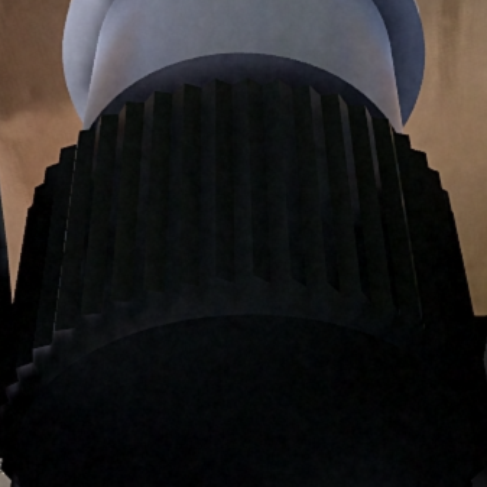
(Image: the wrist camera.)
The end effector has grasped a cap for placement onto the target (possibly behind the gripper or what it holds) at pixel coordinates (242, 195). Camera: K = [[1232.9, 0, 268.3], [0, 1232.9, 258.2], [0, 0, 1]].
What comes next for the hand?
Tilt the cap's rear end 2.8 degrees nearer to the camera, pivoting on its leading end. Then slide it straight on.
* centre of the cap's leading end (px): x=241, y=251
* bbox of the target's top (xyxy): [76, 54, 409, 313]
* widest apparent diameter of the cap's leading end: 429 px
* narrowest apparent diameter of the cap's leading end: 308 px
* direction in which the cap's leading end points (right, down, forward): [-0.03, -0.70, 0.71]
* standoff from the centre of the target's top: 6.6 mm
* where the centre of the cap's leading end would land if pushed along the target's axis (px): x=241, y=194
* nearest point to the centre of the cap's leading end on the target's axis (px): x=241, y=252
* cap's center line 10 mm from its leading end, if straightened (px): x=239, y=349
